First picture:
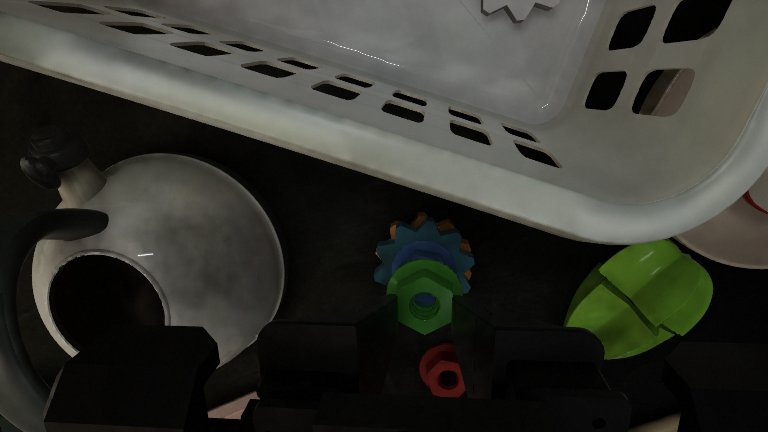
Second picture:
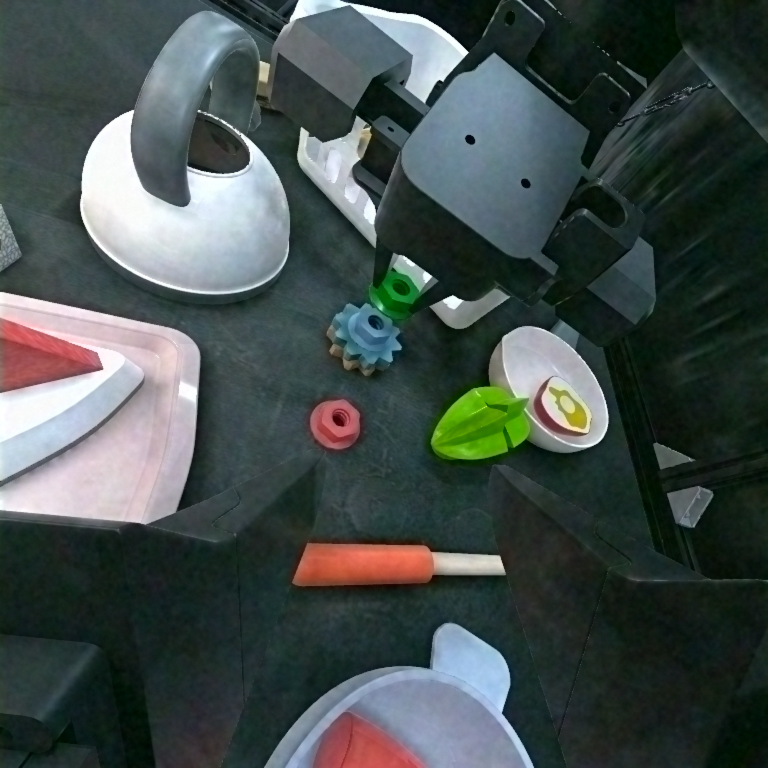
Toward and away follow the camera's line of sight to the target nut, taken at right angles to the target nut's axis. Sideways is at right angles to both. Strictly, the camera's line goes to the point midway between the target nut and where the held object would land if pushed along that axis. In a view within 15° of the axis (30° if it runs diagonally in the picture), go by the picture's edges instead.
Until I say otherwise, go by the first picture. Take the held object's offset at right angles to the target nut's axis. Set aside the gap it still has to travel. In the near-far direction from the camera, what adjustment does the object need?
Move it farther from the camera.
